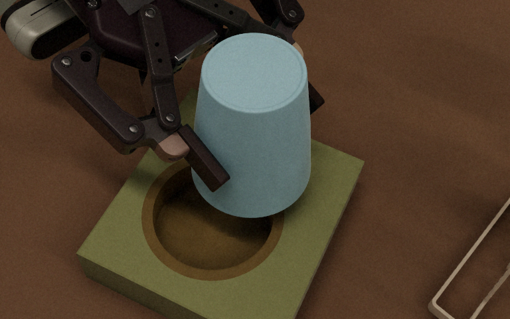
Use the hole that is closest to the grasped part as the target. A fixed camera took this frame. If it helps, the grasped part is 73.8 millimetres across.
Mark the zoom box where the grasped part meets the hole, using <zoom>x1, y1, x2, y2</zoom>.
<zoom>30, 0, 340, 310</zoom>
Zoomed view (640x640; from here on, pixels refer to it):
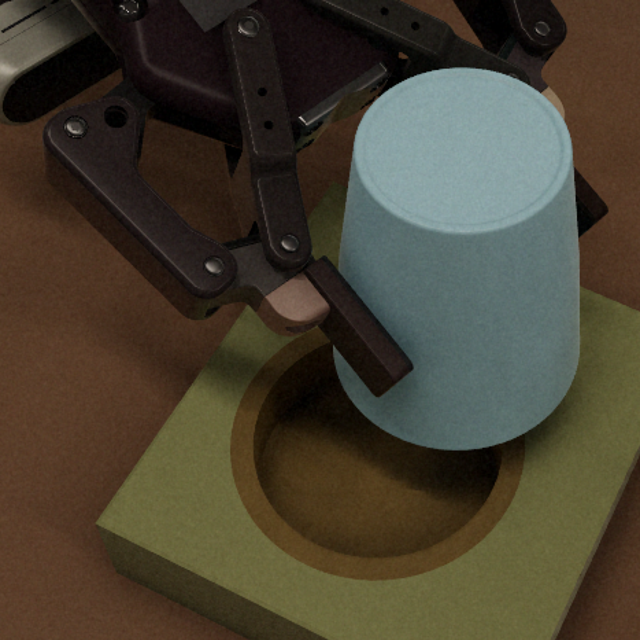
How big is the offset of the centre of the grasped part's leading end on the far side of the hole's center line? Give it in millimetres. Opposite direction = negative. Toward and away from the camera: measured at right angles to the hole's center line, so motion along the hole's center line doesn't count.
24
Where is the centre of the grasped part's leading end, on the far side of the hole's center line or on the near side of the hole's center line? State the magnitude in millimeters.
24 mm to the far side
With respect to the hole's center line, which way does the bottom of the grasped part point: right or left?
Right
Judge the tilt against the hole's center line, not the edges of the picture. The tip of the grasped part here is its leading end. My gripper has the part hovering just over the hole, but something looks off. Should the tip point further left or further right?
Further left.
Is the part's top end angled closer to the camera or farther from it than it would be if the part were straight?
It's angled farther from the camera.
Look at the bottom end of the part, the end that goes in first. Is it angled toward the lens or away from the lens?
toward
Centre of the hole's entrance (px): (378, 439)
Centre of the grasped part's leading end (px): (456, 341)
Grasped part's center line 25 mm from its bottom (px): (458, 292)
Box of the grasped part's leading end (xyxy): [333, 243, 579, 451]
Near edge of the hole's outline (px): (370, 558)
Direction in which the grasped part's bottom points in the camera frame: [-0.03, 0.56, 0.83]
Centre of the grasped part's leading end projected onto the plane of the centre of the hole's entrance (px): (453, 374)
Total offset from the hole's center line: 32 mm
